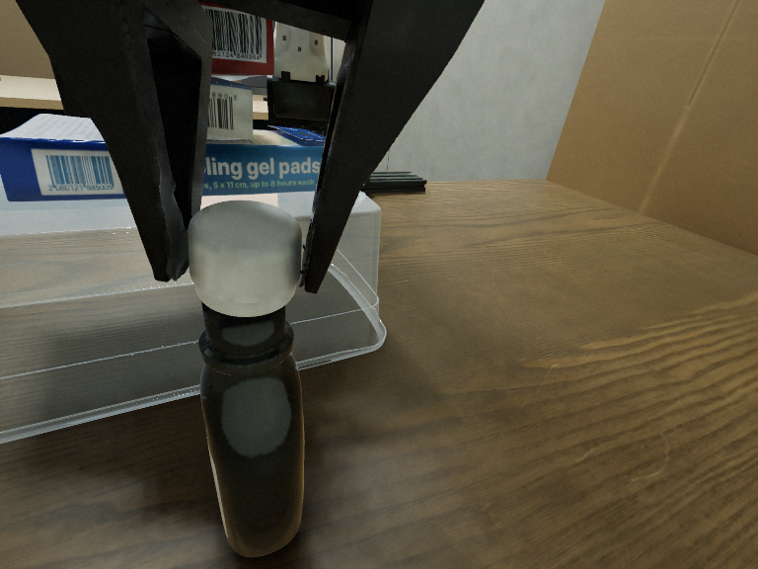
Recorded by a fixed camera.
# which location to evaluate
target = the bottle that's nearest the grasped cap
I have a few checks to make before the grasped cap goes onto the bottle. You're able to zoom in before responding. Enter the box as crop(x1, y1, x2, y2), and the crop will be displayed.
crop(150, 180, 320, 350)
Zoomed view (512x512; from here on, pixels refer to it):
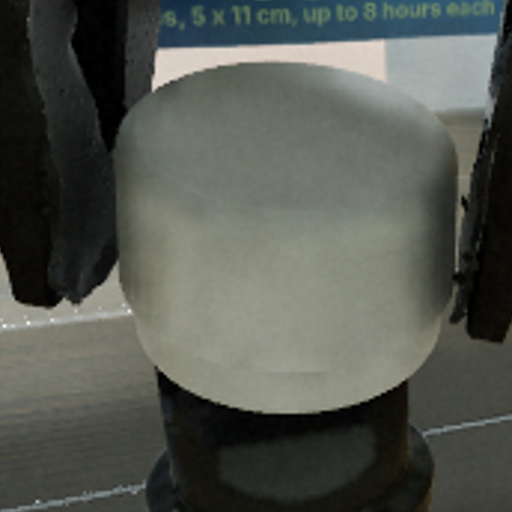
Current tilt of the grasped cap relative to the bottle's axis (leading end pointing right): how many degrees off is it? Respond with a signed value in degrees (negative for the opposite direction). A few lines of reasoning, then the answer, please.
Leading end at [294, 314]
20 mm back along its center line: [293, 145]
If it were straight, that would be at [280, 127]
The difference has a component of 11.4 px right
At about 11.59 px/mm, that's 11.4 / 11.59 = 1.0 mm
Its top leans asin(1.0 / 20) = 3° that way, so its leading end points left
Final answer: -3
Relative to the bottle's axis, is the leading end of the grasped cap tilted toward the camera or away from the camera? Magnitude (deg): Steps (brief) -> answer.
Leading end at [294, 314]
20 mm back along its center line: [293, 145]
If it were straight, that would be at [280, 127]
The difference has a component of 14.4 px toward the camera
At about 4.11 px/mm, that's 14.4 / 4.11 = 3.5 mm
Its top leans asin(3.5 / 20) = 10° that way, so its leading end points away from the camera
Final answer: away, 10°
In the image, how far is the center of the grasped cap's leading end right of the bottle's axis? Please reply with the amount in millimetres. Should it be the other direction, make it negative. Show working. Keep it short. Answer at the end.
Leading end at [294, 314], bottle at [285, 351]
Gap along the axis ≈ 3.5 mm
Pushed straight on, it lands at [296, 344]
Its miss has a component of 11.9 px right
Scale that way ≈ 10.41 px/mm
Offset = 11.9 / 10.41 = 1.1 mm
Final answer: 1.1
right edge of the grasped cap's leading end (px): [439, 309]
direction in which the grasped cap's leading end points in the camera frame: [-0.21, 0.77, 0.61]
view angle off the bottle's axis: 58°
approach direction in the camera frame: [-0.11, 0.86, 0.49]
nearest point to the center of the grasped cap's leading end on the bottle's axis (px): [283, 321]
